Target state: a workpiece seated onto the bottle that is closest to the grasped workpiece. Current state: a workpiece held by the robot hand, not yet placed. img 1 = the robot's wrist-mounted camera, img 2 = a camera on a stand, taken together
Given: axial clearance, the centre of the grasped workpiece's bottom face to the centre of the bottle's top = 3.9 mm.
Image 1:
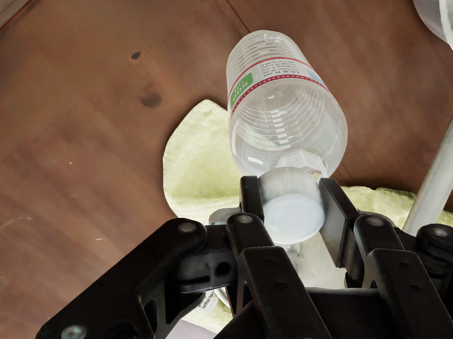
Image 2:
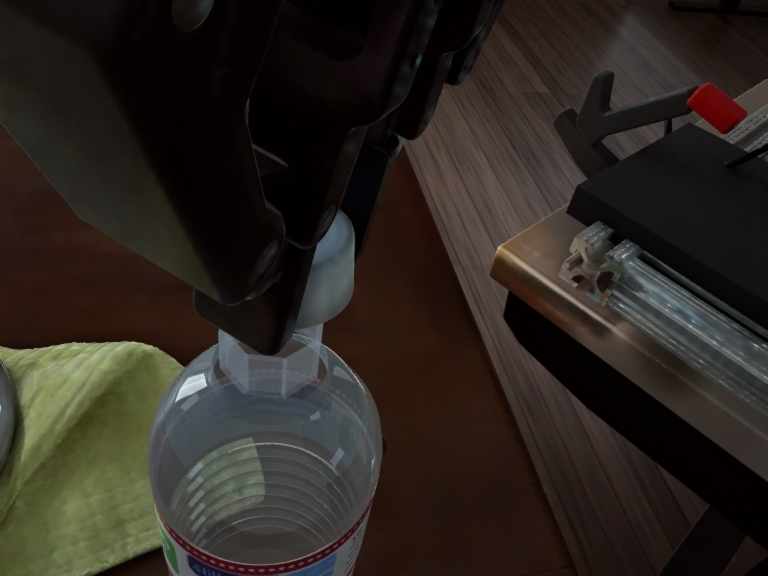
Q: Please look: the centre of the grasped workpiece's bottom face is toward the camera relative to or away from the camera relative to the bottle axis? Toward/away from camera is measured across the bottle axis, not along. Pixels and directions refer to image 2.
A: Away
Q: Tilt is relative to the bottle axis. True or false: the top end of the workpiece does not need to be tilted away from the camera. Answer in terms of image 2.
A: True
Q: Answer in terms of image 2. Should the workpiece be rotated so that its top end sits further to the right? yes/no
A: yes
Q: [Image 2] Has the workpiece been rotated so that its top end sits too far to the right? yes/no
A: no
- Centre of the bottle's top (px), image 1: [303, 187]
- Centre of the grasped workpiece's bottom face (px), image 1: [284, 193]
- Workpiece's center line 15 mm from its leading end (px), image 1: [289, 217]
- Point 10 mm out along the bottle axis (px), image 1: [308, 200]
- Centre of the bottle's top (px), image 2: [272, 322]
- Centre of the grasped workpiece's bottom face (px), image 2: [290, 285]
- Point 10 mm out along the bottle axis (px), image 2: [273, 291]
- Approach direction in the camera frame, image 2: [-0.14, 0.71, 0.69]
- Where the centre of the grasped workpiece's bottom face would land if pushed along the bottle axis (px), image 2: [289, 297]
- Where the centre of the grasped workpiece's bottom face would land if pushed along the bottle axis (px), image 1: [283, 189]
